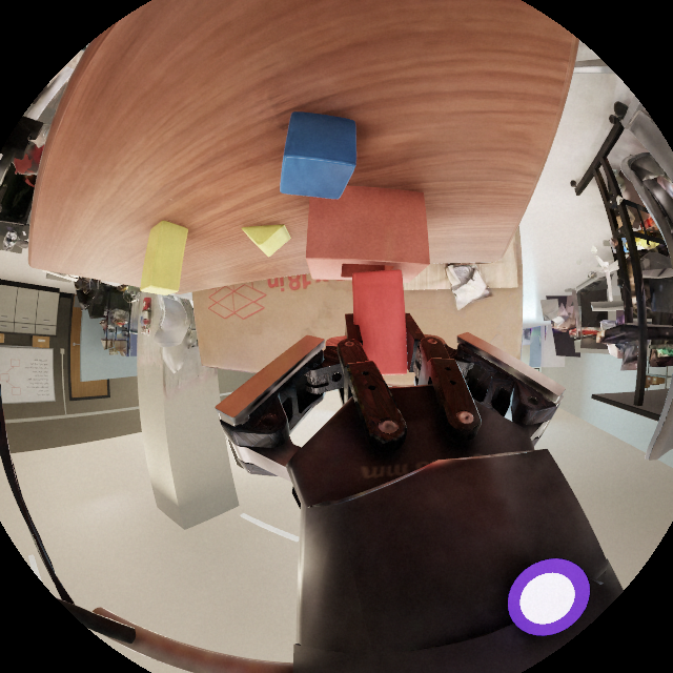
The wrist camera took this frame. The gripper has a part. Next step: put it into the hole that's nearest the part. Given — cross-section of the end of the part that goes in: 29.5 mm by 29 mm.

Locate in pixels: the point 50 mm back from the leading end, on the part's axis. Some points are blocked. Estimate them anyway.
(382, 356)
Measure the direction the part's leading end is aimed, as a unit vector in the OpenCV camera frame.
[-0.03, -1.00, 0.05]
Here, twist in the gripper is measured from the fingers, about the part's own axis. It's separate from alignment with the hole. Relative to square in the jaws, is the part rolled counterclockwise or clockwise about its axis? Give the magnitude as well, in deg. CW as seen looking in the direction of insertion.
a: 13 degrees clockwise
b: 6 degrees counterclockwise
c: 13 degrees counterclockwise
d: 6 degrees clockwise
c
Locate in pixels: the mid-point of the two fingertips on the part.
(376, 326)
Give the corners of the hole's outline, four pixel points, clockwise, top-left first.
(342, 263), (394, 266), (384, 279), (340, 277)
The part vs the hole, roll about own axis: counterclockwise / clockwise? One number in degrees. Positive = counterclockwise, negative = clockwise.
13
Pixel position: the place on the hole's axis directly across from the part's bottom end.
(365, 280)
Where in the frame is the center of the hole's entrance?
(365, 271)
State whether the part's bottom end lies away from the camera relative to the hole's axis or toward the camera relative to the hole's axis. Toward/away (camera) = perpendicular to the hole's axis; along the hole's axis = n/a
Toward
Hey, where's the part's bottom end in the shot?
(378, 276)
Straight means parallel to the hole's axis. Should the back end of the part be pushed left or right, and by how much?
Left, 3°
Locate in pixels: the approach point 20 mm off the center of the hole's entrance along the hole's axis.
(365, 300)
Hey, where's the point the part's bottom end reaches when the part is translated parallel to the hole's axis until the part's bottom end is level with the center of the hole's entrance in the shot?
(378, 267)
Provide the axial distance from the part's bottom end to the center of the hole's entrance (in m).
0.0059 m
